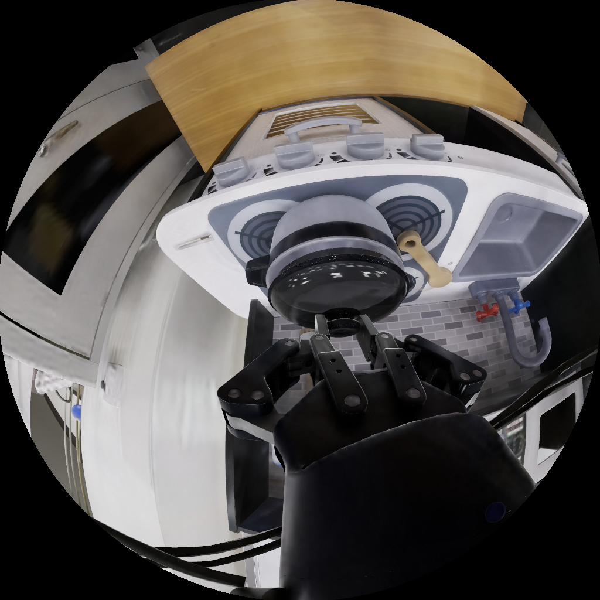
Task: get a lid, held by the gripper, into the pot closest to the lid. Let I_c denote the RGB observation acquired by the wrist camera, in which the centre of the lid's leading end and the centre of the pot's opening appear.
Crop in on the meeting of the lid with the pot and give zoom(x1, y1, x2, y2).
zoom(230, 180, 450, 400)
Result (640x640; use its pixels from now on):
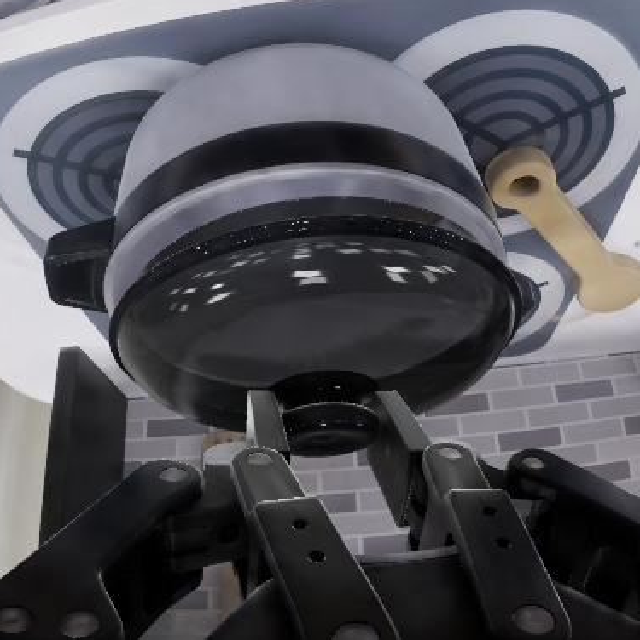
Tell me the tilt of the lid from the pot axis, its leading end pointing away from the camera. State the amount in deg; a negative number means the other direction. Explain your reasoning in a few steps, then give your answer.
Leading end at (315, 317)
30 mm back along its center line: (323, 412)
If it were straight, that would be at (322, 412)
The difference has a component of 0.3 px toward the camera
At about 1.24 px/mm, that's 0.3 / 1.24 = 0.2 mm
Its back end leans asin(0.2 / 30) = 0° that way
Final answer: 0
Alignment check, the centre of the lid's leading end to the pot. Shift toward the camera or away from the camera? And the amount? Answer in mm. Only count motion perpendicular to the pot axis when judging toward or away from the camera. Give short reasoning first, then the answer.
Leading end at (315, 317), pot at (308, 309)
Gap along the axis ≈ 5.0 mm
Pushed straight in, it lands at (313, 303)
Its miss has a component of 5.8 px toward the camera
Scale that way ≈ 1.65 px/mm
Offset = 5.8 / 1.65 = 3.5 mm
Final answer: away, 3.5 mm
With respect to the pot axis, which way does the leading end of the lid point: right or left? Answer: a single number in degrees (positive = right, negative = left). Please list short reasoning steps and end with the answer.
Leading end at (315, 317)
30 mm back along its center line: (323, 412)
If it were straight, that would be at (322, 412)
The difference has a component of 0.7 px right
At about 3.61 px/mm, that's 0.7 / 3.61 = 0.2 mm
Its back end leans asin(0.2 / 30) = 0° that way
Final answer: 0
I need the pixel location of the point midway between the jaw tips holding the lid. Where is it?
(319, 421)
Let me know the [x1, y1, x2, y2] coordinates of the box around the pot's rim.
[115, 179, 497, 384]
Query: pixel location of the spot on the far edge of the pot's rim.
(314, 383)
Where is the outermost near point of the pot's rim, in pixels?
(294, 179)
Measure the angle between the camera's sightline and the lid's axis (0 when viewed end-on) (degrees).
61 deg
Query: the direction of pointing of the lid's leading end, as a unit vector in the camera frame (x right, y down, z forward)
[0.01, -0.89, 0.45]
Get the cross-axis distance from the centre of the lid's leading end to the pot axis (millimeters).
4.0 mm
